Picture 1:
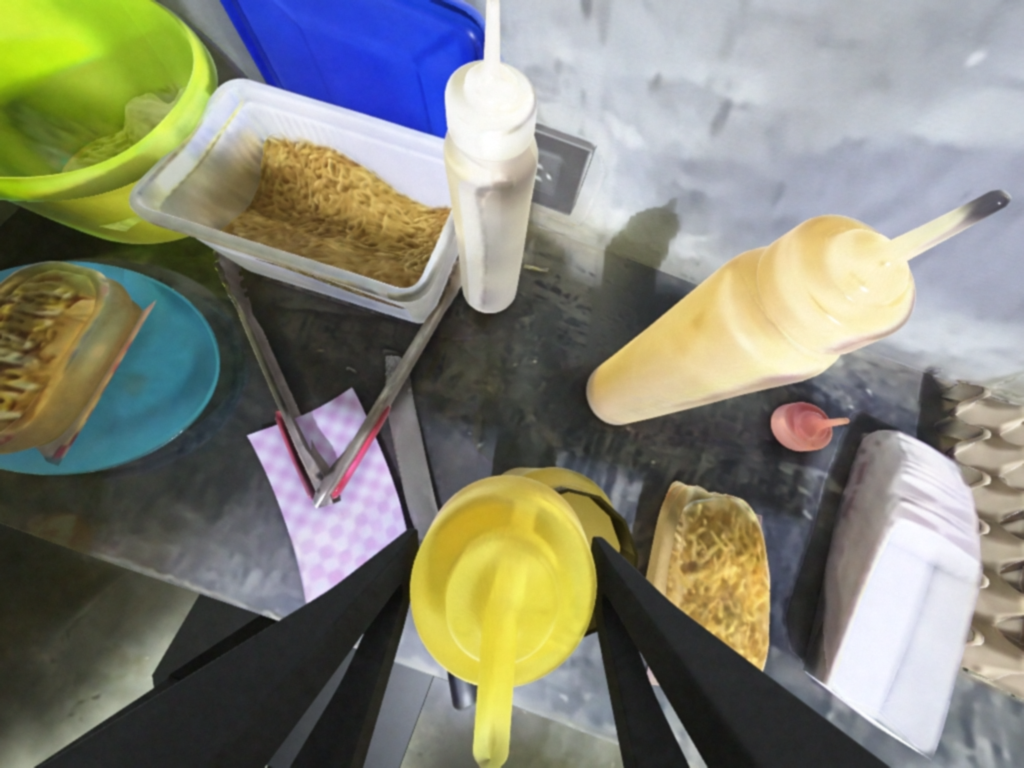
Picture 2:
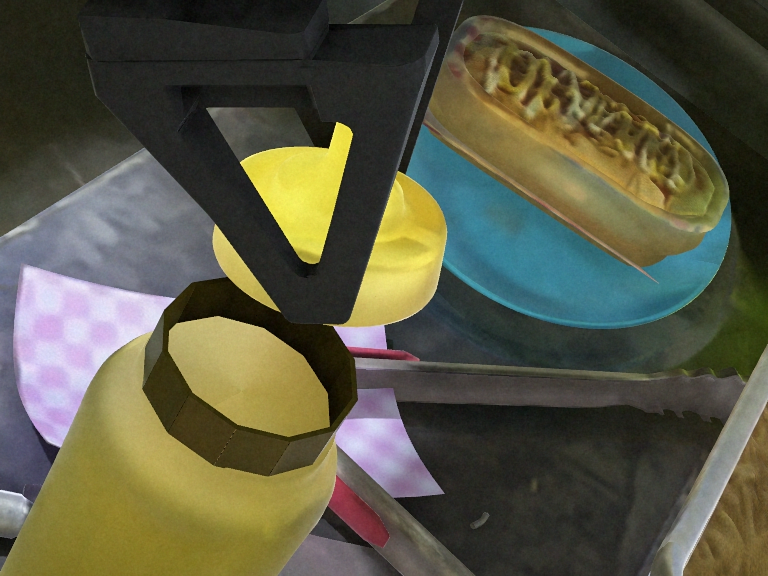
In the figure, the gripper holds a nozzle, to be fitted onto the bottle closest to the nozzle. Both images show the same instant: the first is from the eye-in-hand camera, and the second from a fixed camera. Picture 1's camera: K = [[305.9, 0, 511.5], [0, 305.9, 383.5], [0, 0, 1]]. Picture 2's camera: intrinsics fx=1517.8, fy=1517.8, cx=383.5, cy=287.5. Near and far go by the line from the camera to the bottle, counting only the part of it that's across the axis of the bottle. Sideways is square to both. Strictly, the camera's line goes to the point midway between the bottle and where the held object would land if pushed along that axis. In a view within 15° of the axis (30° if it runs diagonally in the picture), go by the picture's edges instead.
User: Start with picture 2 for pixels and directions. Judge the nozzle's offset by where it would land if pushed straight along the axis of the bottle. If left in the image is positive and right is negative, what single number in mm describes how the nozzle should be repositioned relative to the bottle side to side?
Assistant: +1.5 mm
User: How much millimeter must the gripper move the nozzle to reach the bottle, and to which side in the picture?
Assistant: 1.5 mm to the left
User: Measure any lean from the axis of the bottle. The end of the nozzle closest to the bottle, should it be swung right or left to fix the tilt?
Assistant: It should be swung left.
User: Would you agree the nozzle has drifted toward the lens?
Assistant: No
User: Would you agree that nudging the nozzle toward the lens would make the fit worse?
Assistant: No
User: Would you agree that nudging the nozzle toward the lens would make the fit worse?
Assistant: No
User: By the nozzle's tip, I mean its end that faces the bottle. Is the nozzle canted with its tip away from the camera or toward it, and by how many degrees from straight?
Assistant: Tip toward the camera, 4°
